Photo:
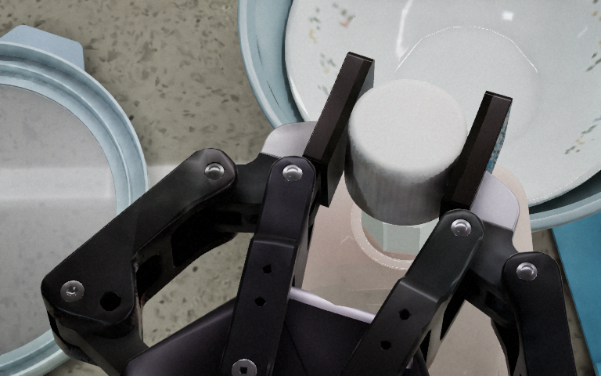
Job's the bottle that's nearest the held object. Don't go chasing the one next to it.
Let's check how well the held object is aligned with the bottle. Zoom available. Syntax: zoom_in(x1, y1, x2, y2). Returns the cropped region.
zoom_in(310, 100, 530, 320)
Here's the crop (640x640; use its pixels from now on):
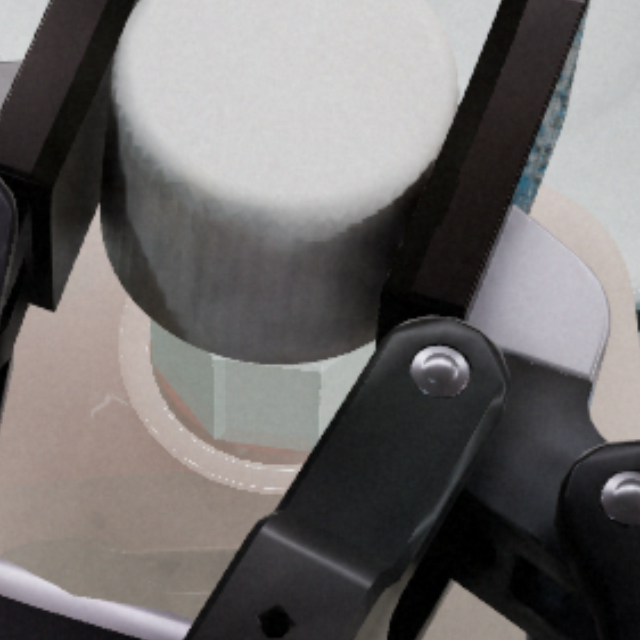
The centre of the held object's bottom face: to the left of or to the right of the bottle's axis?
left
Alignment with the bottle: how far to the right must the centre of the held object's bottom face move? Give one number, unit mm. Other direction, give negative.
1.3
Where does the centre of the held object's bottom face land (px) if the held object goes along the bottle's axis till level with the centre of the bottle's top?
(270, 289)
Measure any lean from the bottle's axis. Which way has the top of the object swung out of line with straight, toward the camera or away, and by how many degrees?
Away from the camera, 9°
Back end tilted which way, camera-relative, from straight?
Away from the camera.
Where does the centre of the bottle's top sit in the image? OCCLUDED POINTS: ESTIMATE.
(285, 246)
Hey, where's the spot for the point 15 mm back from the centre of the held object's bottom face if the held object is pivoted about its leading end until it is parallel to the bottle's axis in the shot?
(272, 151)
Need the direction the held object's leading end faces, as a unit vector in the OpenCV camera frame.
[0.00, 0.54, 0.84]
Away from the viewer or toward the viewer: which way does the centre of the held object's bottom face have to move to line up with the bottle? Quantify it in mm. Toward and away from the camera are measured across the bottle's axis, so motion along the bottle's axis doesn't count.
away, 4.6 mm
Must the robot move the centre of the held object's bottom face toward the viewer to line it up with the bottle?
no
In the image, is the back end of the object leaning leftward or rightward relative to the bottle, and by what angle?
Rightward, 3°
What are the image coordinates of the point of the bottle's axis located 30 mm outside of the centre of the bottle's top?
(288, 108)
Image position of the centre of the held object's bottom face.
(271, 221)
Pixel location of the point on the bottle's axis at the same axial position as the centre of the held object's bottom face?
(286, 177)
